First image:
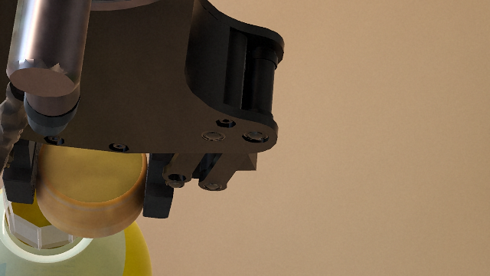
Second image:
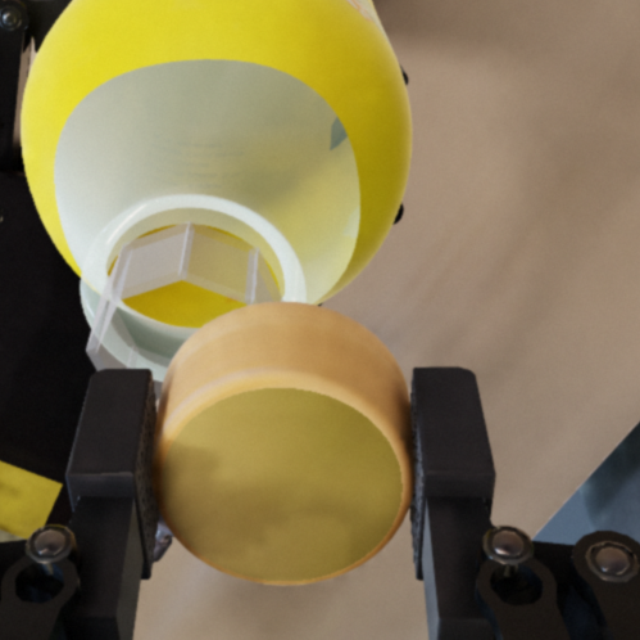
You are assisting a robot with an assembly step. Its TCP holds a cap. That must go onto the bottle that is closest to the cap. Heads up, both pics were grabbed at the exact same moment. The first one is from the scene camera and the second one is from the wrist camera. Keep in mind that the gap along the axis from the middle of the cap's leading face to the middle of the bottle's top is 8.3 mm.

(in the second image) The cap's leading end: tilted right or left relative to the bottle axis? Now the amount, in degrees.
Right, 1°
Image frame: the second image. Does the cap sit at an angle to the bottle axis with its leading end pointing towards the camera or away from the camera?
Away
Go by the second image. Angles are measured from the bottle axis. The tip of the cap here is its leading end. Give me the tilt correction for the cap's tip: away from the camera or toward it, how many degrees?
Toward the camera, 5°
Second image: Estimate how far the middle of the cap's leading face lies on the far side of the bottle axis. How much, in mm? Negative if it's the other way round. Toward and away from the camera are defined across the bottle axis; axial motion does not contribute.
1
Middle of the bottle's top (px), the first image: (46, 192)
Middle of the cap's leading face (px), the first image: (91, 191)
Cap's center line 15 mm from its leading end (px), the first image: (92, 162)
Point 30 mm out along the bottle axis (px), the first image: (45, 141)
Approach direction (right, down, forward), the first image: [-0.11, 0.49, 0.86]
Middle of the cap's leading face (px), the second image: (284, 408)
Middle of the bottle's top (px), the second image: (184, 354)
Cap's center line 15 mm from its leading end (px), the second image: (281, 482)
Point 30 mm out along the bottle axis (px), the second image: (161, 515)
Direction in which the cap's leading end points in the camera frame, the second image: [0.04, -0.46, 0.89]
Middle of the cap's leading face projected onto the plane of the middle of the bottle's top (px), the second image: (285, 368)
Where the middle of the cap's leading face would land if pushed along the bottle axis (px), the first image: (90, 204)
